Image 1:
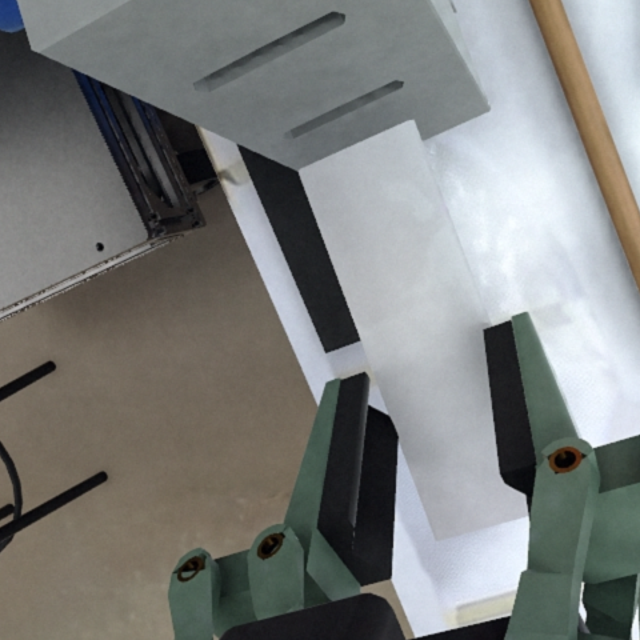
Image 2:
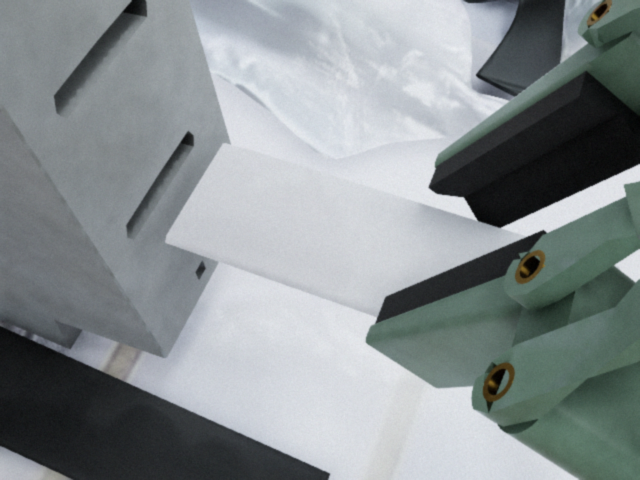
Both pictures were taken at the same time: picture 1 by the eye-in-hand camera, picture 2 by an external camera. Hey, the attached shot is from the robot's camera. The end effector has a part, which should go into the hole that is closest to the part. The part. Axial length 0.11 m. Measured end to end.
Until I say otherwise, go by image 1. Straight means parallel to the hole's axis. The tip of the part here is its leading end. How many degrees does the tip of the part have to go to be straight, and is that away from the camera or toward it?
5°, away from the camera

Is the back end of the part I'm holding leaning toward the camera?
No.

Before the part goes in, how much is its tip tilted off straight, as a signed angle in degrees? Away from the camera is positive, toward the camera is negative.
-5°

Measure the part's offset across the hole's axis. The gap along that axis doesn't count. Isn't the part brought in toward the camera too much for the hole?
Yes

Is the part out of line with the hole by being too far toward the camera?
Yes

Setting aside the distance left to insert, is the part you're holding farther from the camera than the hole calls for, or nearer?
Nearer
